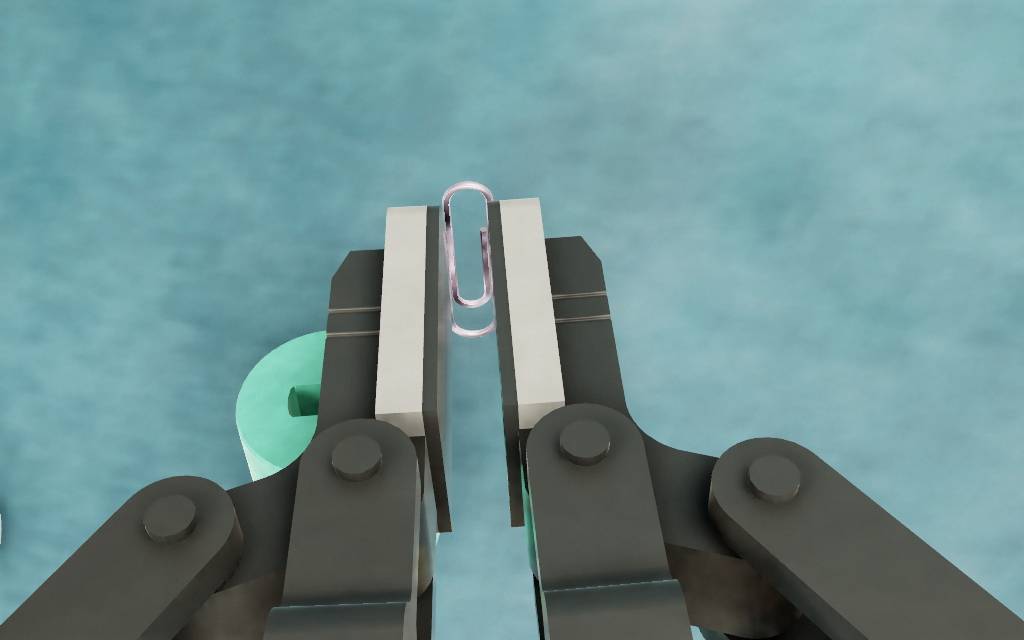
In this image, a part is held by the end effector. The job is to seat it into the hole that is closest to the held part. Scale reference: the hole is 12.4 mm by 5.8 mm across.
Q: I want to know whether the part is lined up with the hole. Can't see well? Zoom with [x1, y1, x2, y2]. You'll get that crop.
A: [240, 30, 790, 580]
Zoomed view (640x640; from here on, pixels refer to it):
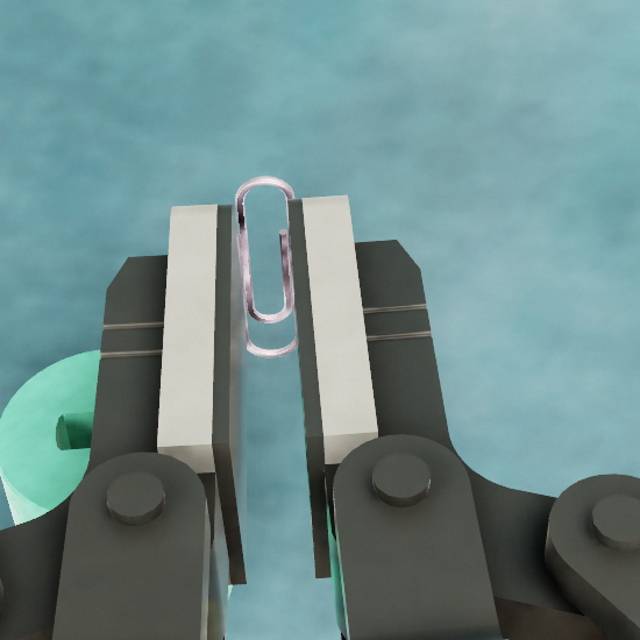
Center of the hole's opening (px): (106, 428)
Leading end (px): (273, 356)
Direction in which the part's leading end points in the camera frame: [0.04, 0.68, 0.73]
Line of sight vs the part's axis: 42.4°
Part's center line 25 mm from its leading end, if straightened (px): (264, 204)
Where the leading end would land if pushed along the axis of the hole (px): (275, 385)
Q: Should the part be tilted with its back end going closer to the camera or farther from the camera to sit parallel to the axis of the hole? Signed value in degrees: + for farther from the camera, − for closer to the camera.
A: 0.0
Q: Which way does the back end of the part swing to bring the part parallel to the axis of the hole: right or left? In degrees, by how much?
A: Right, 1.0°
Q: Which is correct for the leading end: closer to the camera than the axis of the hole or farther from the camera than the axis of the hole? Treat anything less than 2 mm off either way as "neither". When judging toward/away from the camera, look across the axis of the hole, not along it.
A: Farther
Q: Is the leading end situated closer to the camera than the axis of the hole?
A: No
